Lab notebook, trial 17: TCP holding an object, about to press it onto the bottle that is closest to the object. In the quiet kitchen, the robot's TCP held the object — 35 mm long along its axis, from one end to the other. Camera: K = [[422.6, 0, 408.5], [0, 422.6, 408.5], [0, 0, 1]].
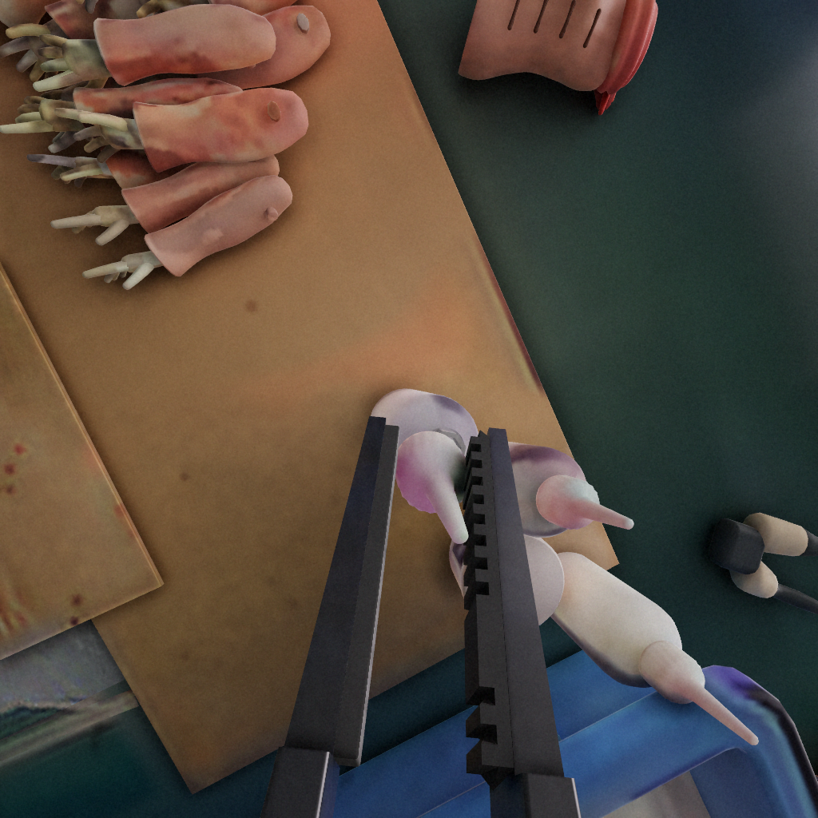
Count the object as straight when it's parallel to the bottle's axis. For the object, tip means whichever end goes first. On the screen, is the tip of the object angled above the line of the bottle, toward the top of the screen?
Yes

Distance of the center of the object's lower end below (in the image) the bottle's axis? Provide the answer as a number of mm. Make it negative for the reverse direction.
-1.8

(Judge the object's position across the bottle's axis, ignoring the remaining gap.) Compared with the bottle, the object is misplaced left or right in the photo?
Left
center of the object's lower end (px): (427, 463)
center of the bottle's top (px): (446, 451)
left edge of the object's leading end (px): (392, 463)
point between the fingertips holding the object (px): (434, 445)
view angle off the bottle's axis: 14°
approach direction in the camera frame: [-0.10, -0.06, 0.99]
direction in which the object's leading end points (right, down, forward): [-0.10, -0.21, 0.97]
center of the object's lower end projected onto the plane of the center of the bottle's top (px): (414, 445)
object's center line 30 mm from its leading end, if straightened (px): (452, 496)
